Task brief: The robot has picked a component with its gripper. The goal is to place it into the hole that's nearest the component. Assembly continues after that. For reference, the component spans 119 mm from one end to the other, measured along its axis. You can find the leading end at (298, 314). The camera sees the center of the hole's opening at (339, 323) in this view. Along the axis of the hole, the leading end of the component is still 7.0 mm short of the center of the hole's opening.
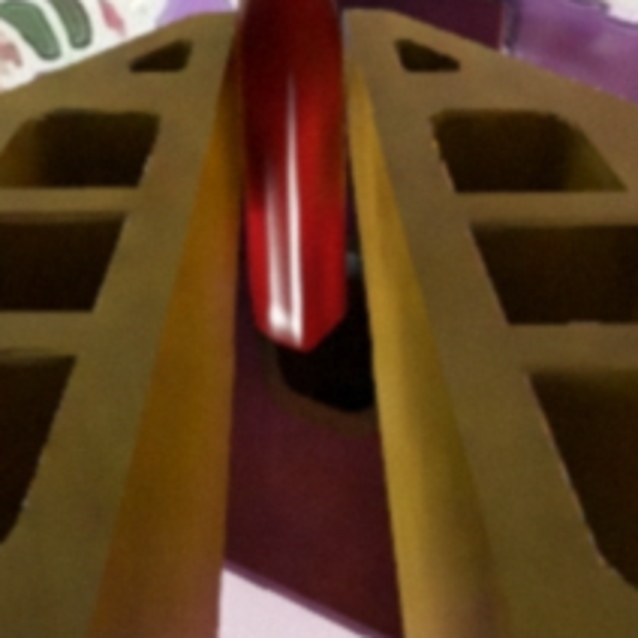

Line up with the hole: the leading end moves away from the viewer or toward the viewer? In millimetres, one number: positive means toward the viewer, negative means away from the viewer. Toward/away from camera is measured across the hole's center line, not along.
-3.1

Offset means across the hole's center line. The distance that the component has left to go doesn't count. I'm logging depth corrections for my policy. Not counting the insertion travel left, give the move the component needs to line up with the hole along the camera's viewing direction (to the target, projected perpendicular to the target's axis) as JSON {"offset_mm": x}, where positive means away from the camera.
{"offset_mm": 3.1}

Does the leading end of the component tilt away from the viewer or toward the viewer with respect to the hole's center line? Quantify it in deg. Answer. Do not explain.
6° toward

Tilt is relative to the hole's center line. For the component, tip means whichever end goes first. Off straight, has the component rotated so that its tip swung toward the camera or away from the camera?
Toward the camera
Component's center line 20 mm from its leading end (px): (292, 163)
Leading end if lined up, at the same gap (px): (336, 281)
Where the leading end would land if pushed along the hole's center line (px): (302, 356)
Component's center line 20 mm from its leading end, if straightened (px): (288, 181)
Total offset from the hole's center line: 5.4 mm
